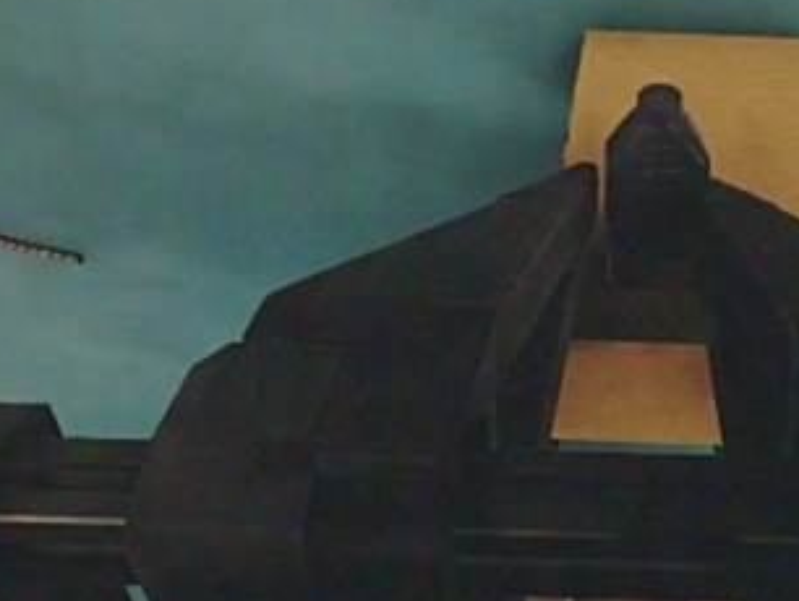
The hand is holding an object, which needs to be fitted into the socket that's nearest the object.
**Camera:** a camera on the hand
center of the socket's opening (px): [668, 261]
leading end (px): [653, 246]
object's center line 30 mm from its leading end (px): [659, 120]
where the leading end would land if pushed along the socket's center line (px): [652, 259]
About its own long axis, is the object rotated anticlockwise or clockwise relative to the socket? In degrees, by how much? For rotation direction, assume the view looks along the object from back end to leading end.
anticlockwise, 10.4 deg
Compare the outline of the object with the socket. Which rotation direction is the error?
Counterclockwise
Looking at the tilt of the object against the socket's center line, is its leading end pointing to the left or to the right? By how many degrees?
right, 0.2 deg
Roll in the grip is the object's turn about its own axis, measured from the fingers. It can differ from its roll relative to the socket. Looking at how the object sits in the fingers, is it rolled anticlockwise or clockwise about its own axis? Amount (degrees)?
anticlockwise, 10.1 deg
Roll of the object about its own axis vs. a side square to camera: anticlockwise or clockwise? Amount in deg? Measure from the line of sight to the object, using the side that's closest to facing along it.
anticlockwise, 11.5 deg
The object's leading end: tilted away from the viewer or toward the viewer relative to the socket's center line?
away
